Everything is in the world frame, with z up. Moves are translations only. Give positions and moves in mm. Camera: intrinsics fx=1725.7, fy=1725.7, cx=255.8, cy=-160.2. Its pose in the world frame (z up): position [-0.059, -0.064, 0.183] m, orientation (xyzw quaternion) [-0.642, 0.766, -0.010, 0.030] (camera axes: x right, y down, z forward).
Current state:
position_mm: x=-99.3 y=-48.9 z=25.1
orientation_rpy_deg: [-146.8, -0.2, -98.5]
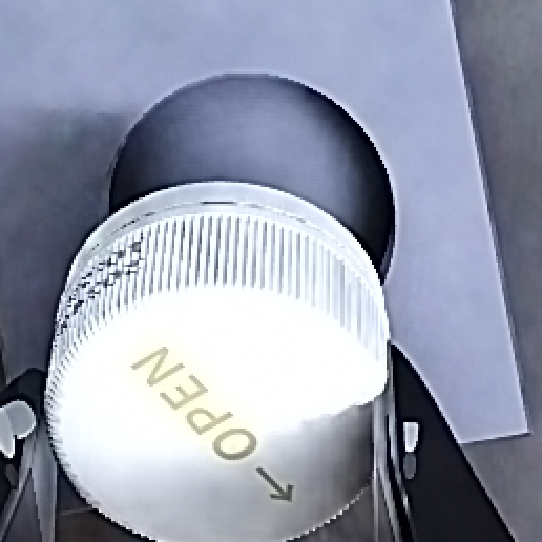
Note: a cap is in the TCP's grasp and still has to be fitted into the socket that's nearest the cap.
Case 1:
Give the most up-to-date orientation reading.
[-146.8, -0.2, -98.5]

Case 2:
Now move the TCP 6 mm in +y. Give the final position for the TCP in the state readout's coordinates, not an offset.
x=-99.3 y=-42.9 z=25.1
